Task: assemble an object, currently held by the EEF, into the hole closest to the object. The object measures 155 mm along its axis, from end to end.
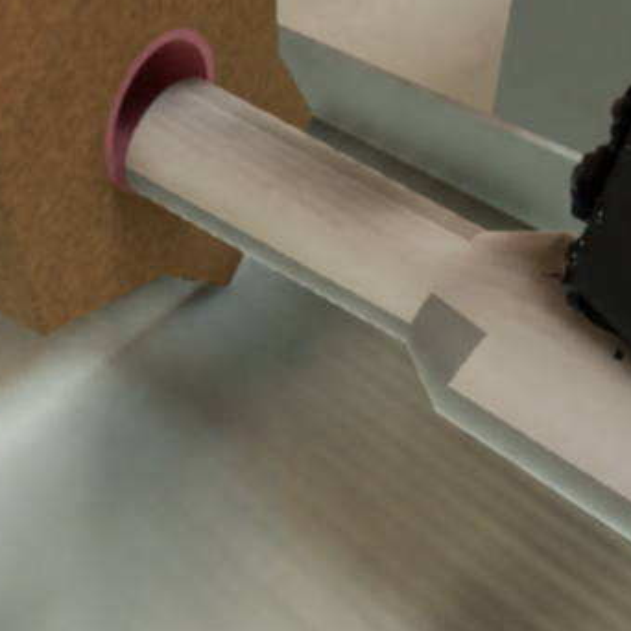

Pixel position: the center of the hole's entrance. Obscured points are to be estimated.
x=162, y=110
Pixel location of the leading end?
x=169, y=134
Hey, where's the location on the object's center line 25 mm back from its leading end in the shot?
x=337, y=230
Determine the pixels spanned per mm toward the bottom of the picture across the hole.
8.0
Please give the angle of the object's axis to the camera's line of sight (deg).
61
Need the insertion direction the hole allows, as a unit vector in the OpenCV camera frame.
[-0.82, -0.35, 0.45]
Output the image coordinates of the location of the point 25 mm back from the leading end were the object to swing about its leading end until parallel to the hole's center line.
x=347, y=212
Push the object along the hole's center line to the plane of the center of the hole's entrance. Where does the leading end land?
x=153, y=127
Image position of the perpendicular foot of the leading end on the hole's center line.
x=178, y=117
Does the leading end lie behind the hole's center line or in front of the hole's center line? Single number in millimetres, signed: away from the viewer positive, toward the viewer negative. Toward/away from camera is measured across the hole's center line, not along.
0
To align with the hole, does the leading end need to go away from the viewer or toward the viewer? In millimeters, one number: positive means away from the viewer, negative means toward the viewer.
0
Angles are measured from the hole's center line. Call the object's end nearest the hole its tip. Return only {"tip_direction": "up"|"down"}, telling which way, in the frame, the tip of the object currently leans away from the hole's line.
{"tip_direction": "up"}
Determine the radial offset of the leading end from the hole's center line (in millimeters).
2
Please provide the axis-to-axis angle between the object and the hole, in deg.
5
